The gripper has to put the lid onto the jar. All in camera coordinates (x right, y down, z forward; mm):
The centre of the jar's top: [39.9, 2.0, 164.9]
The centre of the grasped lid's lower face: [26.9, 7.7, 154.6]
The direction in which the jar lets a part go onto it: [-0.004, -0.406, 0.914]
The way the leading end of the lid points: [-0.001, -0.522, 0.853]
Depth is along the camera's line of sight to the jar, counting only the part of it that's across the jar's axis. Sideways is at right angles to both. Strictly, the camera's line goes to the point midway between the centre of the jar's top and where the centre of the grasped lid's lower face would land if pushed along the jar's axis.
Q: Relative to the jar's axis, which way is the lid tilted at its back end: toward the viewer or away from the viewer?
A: away
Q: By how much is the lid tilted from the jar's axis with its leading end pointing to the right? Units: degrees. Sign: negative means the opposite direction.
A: 3
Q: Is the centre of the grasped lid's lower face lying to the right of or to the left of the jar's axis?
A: left
